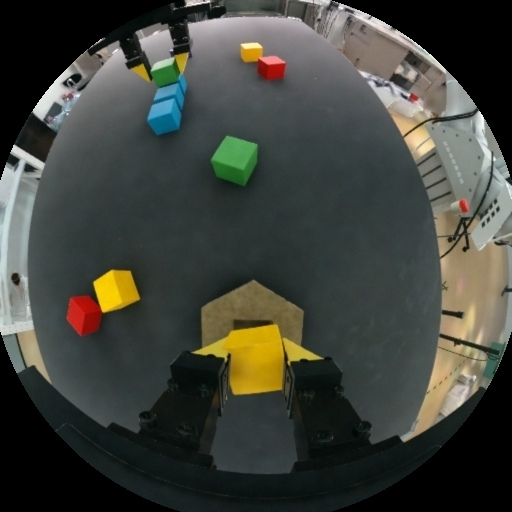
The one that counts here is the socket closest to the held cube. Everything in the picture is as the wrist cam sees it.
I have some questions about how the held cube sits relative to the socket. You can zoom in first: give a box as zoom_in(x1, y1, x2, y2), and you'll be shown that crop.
zoom_in(210, 290, 310, 390)
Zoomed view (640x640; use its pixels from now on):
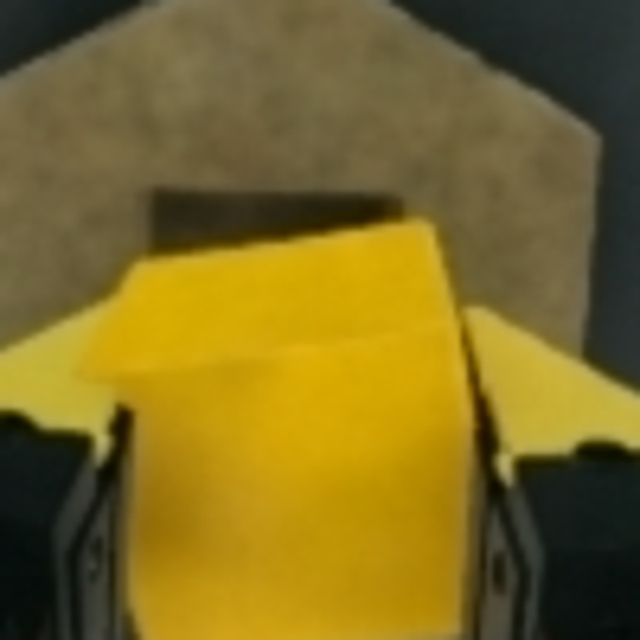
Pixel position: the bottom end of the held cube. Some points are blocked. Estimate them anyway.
(305, 374)
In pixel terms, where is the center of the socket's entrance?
(267, 316)
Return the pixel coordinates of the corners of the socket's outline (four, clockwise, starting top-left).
(136, 186), (405, 194), (391, 431), (134, 424)
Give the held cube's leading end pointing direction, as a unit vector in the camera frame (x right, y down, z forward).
[0.04, 0.10, 0.99]
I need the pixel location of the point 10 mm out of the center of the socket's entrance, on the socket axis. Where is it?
(267, 347)
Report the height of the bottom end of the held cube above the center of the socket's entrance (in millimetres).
18.7
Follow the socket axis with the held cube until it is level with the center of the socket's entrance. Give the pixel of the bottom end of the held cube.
(299, 312)
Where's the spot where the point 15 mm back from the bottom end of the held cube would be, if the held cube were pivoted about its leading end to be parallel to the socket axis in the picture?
(311, 439)
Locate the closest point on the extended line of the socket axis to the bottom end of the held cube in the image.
(267, 379)
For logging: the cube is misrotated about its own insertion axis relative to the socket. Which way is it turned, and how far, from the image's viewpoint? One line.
counterclockwise 12 degrees
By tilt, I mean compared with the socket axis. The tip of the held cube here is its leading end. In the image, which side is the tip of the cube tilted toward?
Right
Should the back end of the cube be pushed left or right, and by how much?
Right, 4°
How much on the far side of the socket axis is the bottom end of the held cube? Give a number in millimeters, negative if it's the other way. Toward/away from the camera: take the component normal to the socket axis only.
-0.3
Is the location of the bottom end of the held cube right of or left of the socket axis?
right
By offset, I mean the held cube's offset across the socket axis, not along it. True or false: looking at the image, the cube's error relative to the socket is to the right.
True
